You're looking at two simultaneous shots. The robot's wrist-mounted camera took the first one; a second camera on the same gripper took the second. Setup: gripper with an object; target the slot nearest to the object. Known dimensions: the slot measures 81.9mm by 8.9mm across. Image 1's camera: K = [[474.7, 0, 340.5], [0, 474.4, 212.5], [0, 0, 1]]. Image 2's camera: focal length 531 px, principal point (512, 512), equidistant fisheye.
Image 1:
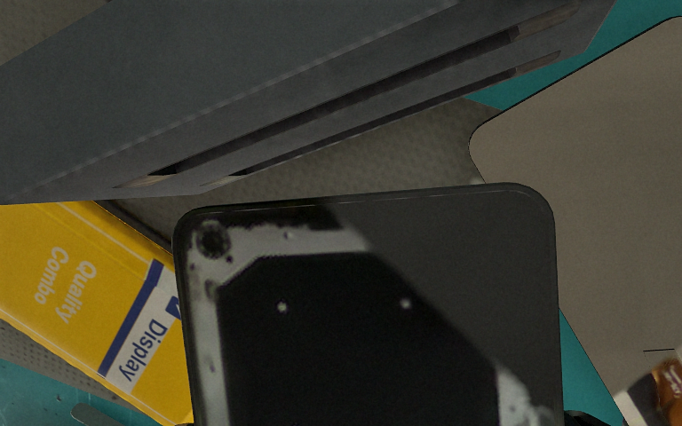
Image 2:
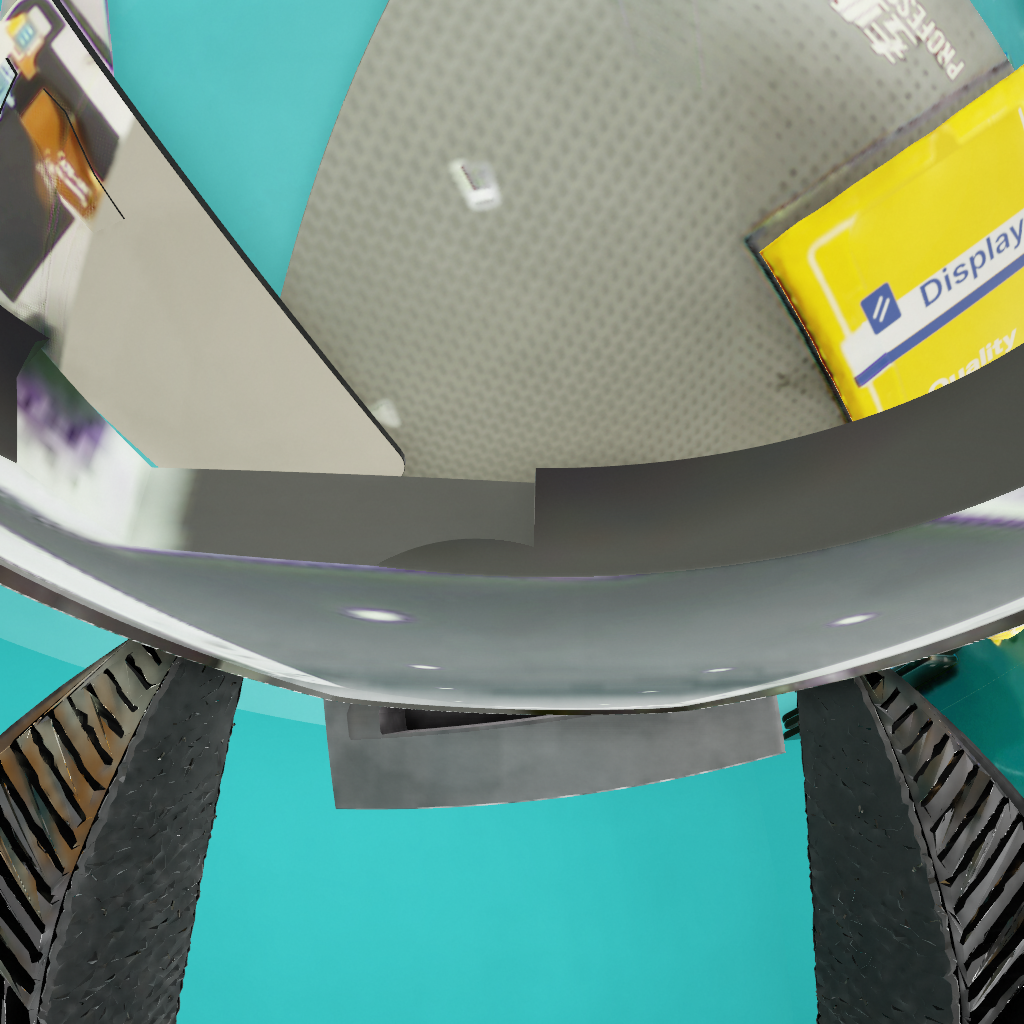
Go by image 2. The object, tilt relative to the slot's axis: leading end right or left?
Left
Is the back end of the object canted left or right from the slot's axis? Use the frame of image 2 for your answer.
Right
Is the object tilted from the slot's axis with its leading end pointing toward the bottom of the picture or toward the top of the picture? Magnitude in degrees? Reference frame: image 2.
Down, 5°
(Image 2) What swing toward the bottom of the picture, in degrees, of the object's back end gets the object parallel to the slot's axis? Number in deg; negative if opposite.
5
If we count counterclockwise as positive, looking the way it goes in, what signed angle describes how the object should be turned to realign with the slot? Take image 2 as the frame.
9°
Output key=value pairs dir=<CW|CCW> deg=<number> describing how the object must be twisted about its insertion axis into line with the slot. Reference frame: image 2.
dir=CCW deg=9
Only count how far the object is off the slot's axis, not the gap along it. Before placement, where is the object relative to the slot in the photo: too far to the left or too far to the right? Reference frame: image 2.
It's too far to the left.
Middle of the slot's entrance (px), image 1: (314, 113)
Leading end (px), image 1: (347, 194)
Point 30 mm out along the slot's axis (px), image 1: (356, 255)
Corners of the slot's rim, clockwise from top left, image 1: (145, 175), (521, 23), (519, 38), (171, 175)
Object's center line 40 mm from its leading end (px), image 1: (364, 383)
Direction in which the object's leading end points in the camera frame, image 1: [-0.09, -0.99, -0.10]
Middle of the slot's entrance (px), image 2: (530, 702)
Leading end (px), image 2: (510, 704)
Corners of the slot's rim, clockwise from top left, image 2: (377, 702), (689, 657), (695, 691), (380, 734)
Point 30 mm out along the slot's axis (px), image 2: (507, 707)
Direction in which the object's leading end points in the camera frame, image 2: [-0.05, 0.40, 0.91]
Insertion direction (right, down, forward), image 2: [0.18, 0.32, 0.93]
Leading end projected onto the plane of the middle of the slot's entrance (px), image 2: (523, 702)
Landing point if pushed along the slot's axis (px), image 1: (322, 111)
